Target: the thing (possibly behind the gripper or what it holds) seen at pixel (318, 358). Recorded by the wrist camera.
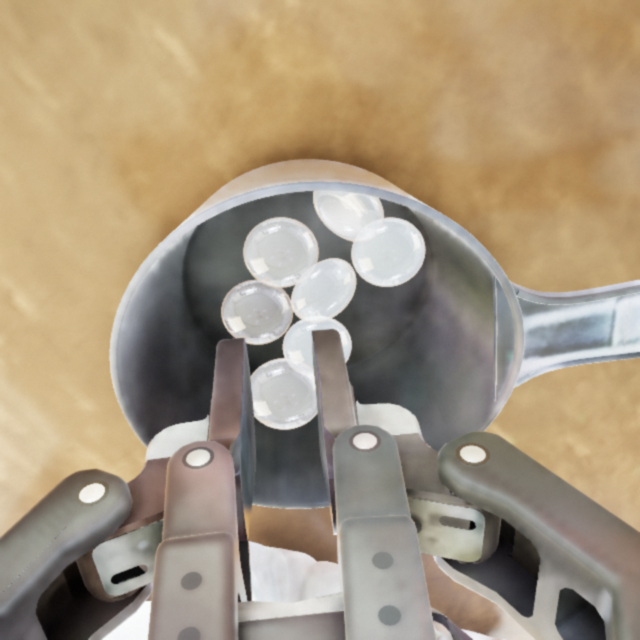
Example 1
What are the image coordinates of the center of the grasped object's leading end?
(284, 387)
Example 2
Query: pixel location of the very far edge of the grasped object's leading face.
(287, 417)
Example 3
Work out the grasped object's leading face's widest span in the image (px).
72 px
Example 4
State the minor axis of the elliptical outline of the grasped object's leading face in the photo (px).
62 px
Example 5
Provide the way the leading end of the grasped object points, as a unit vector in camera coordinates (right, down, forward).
[-0.07, -0.43, 0.90]
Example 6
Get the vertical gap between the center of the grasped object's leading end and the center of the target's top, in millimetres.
16 mm
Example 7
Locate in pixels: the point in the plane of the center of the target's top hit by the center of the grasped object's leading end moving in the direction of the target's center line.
(282, 349)
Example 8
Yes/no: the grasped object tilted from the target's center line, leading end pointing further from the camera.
yes
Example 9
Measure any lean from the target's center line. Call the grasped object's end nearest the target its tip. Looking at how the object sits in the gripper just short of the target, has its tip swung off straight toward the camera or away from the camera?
Its tip has swung 7° away from the camera.
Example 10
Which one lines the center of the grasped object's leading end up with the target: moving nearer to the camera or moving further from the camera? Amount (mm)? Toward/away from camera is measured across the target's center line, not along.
further, 4 mm
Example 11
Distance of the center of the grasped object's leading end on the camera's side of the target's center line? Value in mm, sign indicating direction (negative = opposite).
4
